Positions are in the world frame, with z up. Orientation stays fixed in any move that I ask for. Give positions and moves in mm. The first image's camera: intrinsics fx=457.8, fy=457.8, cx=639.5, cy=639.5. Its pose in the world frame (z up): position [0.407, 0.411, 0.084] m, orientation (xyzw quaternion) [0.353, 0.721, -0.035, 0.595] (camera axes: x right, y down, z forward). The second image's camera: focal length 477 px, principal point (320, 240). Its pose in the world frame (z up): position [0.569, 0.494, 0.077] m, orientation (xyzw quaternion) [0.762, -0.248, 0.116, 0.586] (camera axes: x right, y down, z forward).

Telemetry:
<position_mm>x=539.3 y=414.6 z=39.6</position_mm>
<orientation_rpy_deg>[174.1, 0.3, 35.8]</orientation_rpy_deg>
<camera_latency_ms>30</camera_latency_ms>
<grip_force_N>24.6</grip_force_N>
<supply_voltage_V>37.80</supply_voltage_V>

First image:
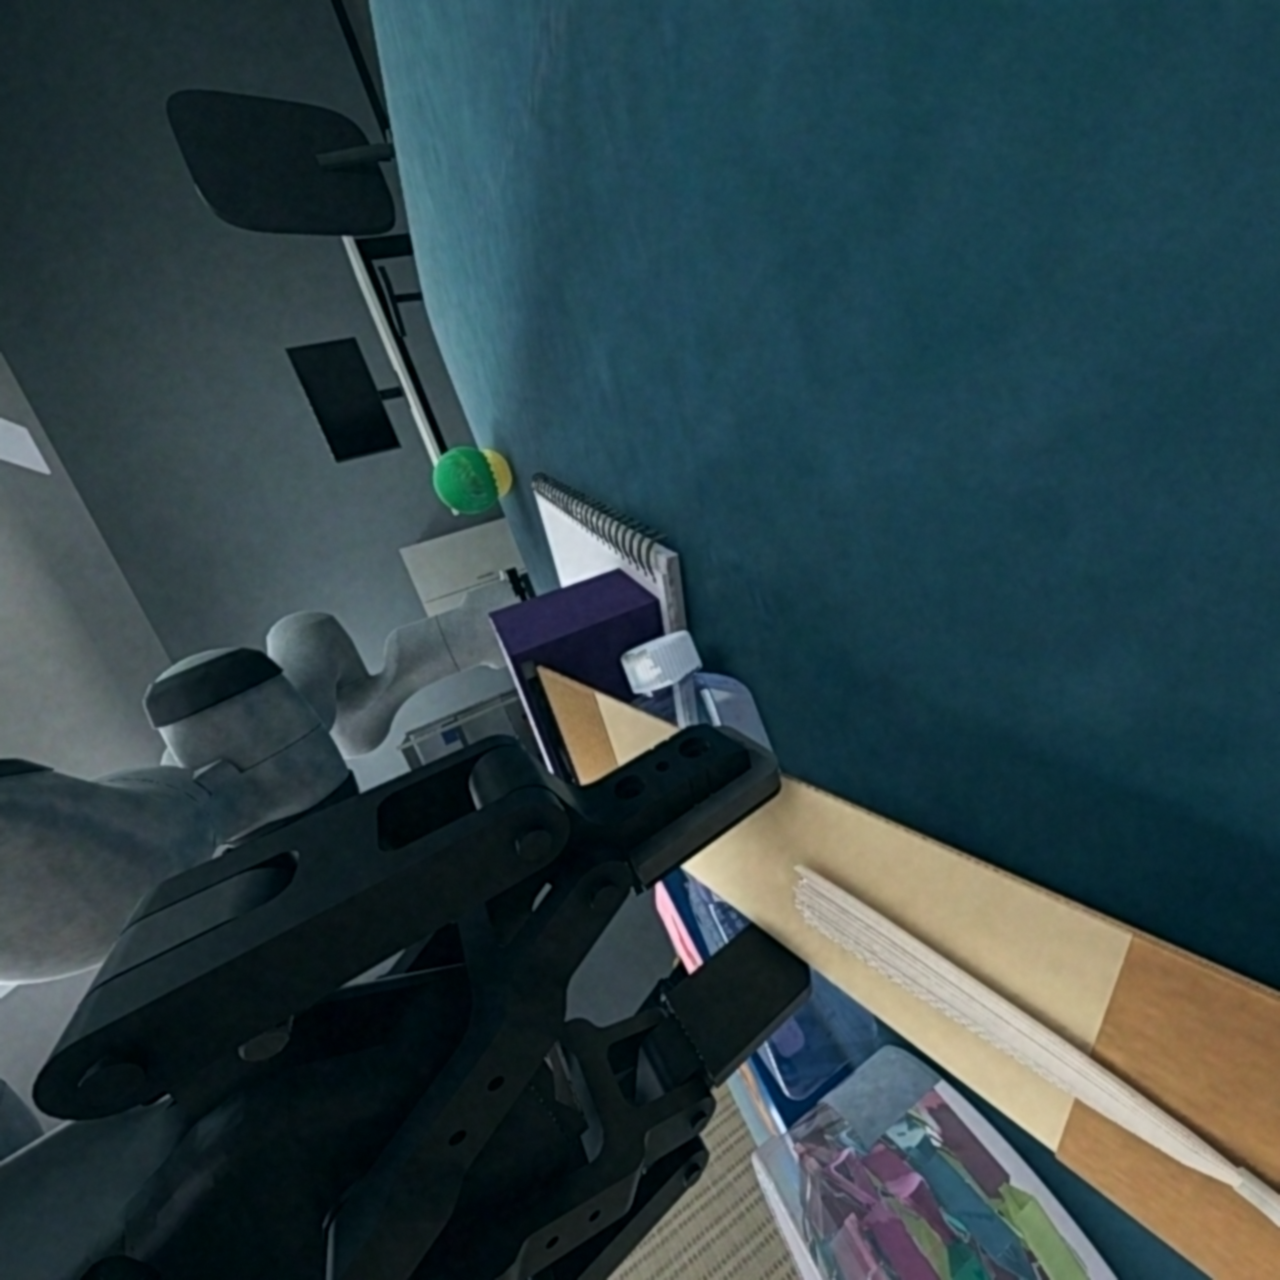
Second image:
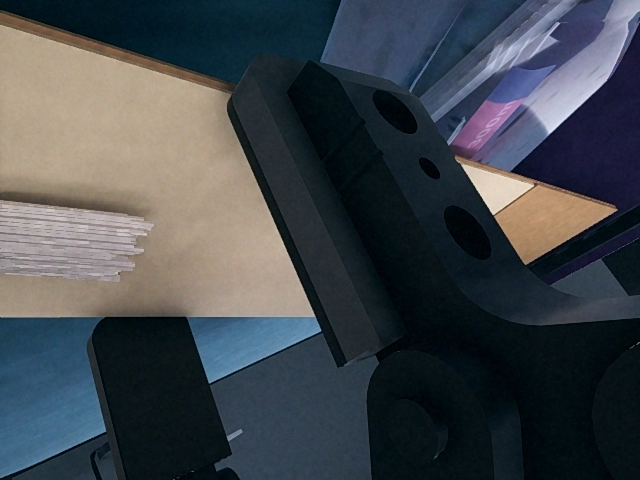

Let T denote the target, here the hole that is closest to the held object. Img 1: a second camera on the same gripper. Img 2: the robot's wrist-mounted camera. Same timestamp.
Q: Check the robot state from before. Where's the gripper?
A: x=539.3 y=414.6 z=39.6
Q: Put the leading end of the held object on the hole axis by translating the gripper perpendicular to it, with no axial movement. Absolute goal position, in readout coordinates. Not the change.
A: x=547.6 y=418.5 z=43.4
